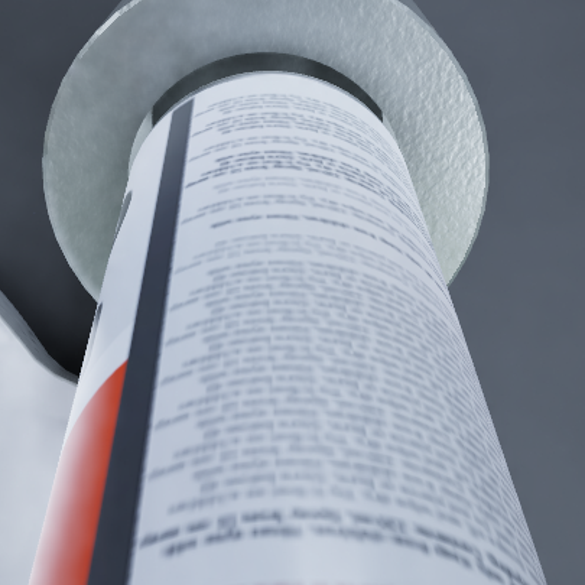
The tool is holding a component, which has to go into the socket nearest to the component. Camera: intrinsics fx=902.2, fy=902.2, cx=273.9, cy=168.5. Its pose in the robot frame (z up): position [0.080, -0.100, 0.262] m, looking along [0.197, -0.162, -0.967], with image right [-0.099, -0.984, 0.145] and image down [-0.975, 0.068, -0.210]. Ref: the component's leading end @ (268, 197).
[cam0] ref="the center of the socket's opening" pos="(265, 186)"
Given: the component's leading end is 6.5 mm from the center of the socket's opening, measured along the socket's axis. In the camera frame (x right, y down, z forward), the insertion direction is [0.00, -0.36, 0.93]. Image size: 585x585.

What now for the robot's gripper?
Tilt the component's tail end 6.3 degrees to the near side, pivoting on its leading end. Shift the component 0.6 mm left and 0.5 mm to the far side. Then slide it straight in.
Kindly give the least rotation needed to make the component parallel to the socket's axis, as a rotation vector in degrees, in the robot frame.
[-1, 6, -2]
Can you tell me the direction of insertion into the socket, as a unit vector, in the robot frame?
[0.54, -0.18, -0.82]
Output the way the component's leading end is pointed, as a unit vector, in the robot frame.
[0.63, -0.15, -0.76]
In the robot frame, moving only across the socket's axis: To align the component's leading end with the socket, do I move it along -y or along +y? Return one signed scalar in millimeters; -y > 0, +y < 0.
-0.6
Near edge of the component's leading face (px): (272, 69)
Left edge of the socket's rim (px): (127, 183)
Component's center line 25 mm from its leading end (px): (271, 272)
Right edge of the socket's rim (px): (403, 189)
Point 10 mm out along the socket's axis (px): (265, 207)
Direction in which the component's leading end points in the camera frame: [-0.02, -0.47, 0.88]
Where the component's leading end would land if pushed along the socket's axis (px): (269, 184)
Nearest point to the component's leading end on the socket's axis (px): (265, 199)
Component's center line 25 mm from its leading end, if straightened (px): (267, 257)
